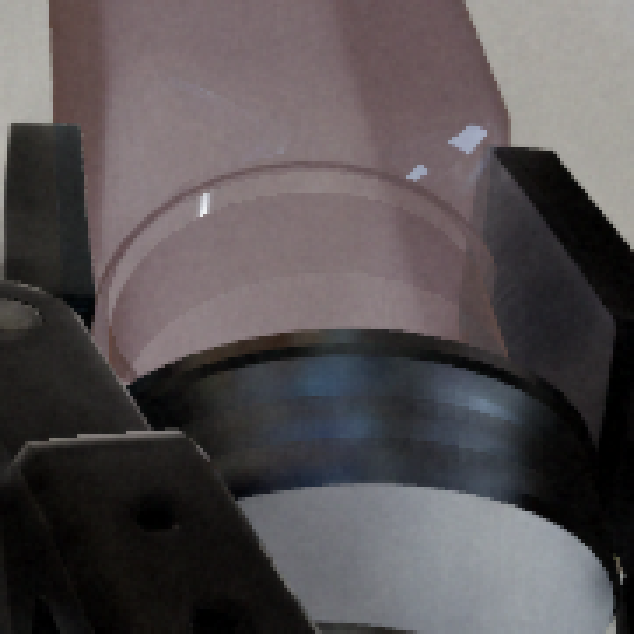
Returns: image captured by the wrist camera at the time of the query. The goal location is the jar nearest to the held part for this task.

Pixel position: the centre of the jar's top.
(316, 422)
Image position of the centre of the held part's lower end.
(323, 482)
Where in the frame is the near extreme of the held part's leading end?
(298, 327)
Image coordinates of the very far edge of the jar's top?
(335, 553)
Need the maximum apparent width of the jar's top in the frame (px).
405
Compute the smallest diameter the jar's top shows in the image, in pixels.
278
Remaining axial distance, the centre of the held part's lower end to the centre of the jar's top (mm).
13 mm
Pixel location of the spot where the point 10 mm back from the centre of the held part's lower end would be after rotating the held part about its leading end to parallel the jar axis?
(338, 585)
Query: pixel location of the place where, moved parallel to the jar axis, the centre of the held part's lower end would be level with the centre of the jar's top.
(305, 363)
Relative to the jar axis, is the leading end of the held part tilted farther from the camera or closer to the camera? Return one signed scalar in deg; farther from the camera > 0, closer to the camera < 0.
-10
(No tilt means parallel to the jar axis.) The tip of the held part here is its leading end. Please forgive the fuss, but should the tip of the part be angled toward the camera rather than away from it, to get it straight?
No
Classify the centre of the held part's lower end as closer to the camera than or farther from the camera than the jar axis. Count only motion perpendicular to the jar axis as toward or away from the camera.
Closer
